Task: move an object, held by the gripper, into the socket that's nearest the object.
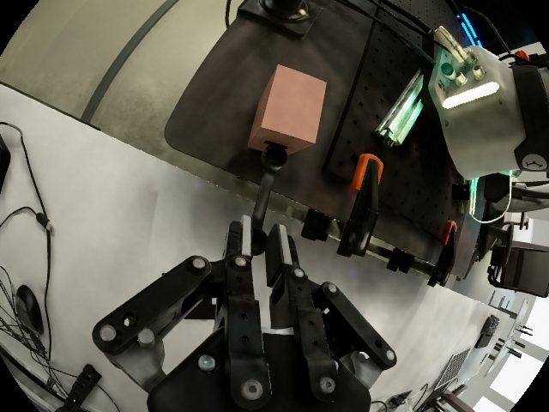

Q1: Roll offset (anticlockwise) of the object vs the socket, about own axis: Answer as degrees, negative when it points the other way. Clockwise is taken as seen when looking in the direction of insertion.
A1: -2
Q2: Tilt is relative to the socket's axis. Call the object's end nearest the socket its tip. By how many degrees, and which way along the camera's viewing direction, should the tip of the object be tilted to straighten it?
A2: 14° toward the camera
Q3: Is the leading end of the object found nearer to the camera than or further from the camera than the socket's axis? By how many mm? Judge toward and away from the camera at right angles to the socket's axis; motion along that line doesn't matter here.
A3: Unclear from this view: probably between 3.0 mm nearer and 11.0 mm further. I'd look again from closer, or from another side.
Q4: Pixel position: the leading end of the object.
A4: (276, 146)
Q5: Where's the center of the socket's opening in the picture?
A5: (277, 145)
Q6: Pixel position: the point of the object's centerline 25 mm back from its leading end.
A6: (269, 176)
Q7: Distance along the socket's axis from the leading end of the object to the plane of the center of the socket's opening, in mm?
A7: 1.5 mm
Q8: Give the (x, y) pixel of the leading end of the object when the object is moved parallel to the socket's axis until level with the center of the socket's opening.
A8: (277, 145)
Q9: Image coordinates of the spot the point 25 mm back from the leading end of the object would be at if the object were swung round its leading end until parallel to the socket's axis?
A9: (269, 177)
